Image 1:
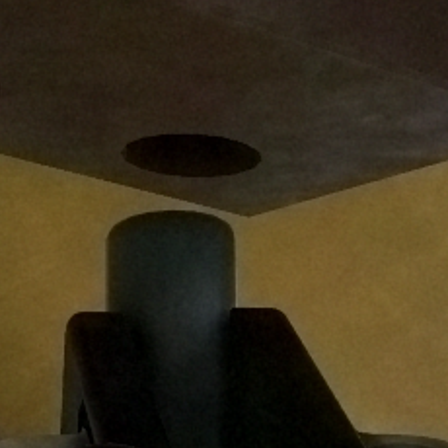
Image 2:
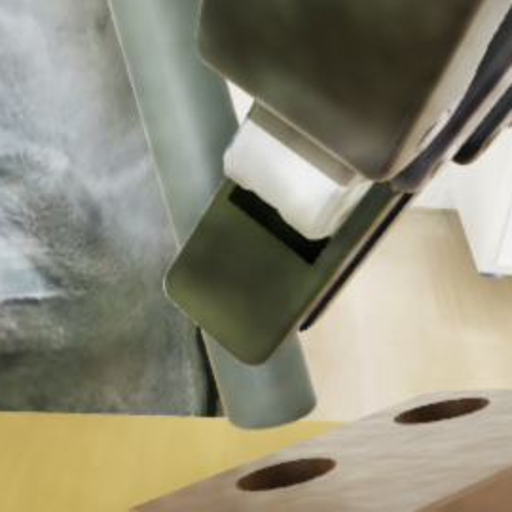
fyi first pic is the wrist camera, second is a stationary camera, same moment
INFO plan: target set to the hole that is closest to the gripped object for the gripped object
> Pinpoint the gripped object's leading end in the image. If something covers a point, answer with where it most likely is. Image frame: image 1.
[169, 226]

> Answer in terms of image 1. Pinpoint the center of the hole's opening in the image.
[190, 156]

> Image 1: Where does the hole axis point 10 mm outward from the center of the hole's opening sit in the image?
[185, 233]

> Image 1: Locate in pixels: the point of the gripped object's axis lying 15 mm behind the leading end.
[171, 343]

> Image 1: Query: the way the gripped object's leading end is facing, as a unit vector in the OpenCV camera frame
[0.03, -0.98, 0.22]

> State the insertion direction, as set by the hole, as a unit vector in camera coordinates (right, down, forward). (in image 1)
[0.10, -0.98, 0.16]

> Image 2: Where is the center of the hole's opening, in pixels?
[285, 473]

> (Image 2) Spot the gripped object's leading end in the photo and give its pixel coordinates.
[274, 417]

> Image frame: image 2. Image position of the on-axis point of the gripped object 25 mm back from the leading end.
[234, 278]

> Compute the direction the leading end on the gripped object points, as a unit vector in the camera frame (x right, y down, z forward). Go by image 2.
[0.27, 0.96, -0.02]

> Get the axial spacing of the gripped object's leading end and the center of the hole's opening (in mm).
9.2

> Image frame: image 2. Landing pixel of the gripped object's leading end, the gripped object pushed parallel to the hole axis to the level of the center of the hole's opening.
[290, 470]

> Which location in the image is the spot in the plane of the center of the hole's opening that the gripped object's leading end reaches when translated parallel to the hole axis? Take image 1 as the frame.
[175, 154]

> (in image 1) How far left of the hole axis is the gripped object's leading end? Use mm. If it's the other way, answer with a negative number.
1.9

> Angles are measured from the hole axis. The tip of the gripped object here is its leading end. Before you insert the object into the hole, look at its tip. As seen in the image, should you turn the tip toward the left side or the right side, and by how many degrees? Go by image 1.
The right side, 5 degrees

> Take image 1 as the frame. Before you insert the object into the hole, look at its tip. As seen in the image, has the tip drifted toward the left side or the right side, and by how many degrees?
The left side, 5 degrees

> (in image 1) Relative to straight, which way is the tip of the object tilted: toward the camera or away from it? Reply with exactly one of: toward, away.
away

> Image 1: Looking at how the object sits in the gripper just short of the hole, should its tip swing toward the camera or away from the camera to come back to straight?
Its tip should swing 3° toward the camera.

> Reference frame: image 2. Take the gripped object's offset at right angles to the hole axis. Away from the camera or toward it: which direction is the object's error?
Away from the camera.

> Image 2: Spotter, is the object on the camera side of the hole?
No
